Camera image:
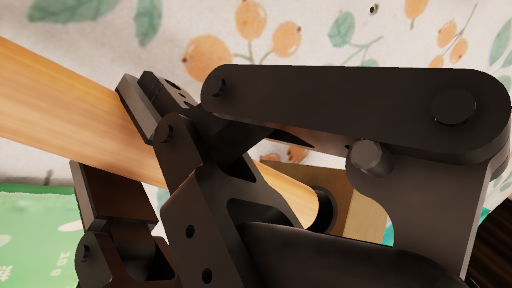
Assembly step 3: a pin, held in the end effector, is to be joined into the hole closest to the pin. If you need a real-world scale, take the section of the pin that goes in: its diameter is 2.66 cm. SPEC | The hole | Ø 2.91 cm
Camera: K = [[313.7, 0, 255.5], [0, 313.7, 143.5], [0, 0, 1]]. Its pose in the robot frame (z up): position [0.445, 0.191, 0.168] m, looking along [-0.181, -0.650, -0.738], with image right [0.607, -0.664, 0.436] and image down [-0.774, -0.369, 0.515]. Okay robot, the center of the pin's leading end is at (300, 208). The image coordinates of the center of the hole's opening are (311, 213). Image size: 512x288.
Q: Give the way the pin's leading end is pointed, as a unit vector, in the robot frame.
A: [0.02, -1.00, 0.04]
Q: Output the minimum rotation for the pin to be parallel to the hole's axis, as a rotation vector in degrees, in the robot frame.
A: [2, 0, -1]
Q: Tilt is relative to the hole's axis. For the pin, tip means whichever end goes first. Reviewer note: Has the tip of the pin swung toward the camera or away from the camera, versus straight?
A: The tip has swung 2° toward the camera.
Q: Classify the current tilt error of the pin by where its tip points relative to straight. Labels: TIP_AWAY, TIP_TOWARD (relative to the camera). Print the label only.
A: TIP_TOWARD
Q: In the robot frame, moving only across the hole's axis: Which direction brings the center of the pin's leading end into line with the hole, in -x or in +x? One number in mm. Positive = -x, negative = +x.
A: 0.3
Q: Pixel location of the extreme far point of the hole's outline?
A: (293, 205)
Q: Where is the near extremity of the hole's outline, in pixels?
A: (331, 221)
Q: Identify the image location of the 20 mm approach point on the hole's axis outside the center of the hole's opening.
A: (291, 205)
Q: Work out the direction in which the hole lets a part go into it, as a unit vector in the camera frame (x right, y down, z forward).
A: [0.66, 0.37, 0.65]
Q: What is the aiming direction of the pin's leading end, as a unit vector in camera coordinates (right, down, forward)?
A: [0.69, 0.37, 0.62]
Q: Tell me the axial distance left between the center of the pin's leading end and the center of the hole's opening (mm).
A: 11.7 mm
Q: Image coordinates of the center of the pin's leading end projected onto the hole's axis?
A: (300, 208)
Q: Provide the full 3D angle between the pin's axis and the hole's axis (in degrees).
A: 2°
